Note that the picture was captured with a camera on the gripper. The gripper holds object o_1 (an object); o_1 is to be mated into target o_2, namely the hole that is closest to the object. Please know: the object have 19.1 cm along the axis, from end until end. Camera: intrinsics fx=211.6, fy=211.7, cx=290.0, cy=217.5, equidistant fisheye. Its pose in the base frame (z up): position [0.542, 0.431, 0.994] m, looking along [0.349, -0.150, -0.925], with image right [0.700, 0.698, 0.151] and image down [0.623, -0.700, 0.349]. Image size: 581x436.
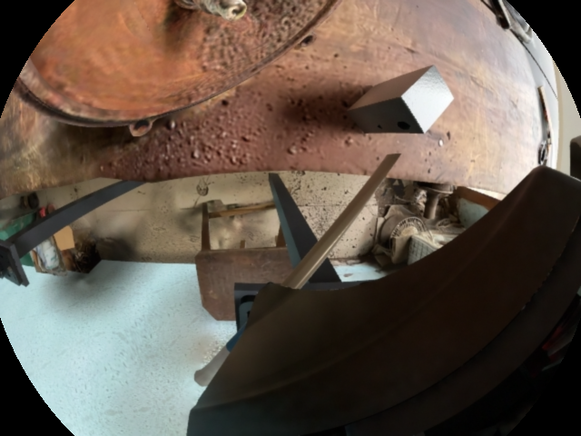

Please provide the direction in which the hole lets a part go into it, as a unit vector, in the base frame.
[0.00, 1.00, 0.00]
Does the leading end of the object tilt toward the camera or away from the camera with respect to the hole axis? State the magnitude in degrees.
away, 11°
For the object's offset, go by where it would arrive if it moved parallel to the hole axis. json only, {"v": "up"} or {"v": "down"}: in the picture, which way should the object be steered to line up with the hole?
{"v": "up"}
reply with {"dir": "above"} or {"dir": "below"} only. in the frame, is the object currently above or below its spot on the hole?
{"dir": "below"}
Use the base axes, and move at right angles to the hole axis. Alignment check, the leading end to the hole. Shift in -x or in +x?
-x
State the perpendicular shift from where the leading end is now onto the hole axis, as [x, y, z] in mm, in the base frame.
[-7.8, 0.0, -1.4]
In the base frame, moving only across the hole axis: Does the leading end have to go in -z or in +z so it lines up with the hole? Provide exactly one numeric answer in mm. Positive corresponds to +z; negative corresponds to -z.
-1.4
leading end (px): (394, 154)
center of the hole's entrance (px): (403, 125)
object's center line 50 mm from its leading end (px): (347, 218)
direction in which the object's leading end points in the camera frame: [0.64, -0.77, 0.06]
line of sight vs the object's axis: 56°
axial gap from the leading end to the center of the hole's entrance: 18.4 mm
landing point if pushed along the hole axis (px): (411, 135)
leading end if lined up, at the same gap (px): (385, 144)
